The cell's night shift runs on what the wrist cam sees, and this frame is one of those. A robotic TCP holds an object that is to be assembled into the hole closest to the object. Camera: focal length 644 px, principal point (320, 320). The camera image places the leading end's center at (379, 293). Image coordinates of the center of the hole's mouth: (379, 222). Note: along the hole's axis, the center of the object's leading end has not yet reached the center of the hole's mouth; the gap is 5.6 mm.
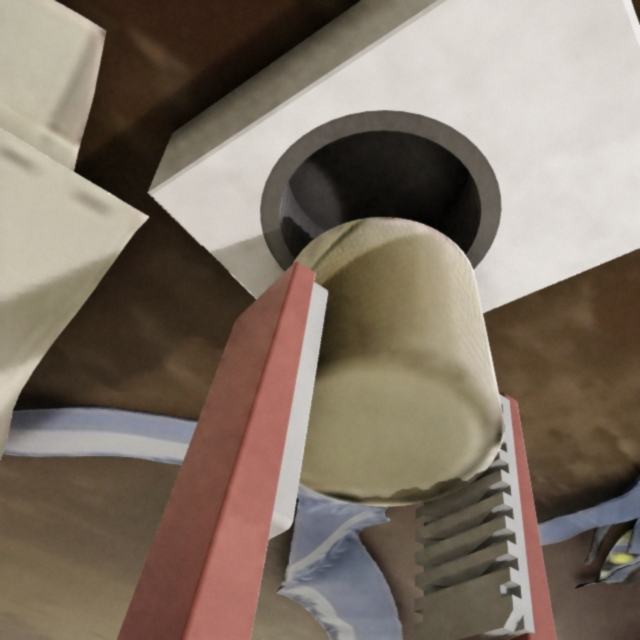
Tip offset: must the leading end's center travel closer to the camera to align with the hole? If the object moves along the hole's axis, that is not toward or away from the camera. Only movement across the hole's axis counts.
yes
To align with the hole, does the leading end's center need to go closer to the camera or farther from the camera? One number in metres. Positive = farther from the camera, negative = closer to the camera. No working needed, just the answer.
-0.014
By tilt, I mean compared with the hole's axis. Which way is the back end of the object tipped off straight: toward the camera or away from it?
The back end is tipped toward the camera.
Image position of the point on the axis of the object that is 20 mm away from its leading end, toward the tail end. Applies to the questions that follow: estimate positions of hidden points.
(381, 363)
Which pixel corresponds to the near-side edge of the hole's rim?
(376, 130)
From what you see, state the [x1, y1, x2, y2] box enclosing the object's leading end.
[286, 212, 474, 359]
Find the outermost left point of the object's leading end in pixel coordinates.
(287, 296)
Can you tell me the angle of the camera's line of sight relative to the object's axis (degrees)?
39
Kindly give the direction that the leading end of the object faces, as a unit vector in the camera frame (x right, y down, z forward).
[0.06, -0.66, 0.75]
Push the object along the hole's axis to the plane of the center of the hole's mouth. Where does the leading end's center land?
(379, 275)
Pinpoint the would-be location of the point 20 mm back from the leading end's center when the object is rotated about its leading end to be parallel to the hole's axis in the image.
(382, 368)
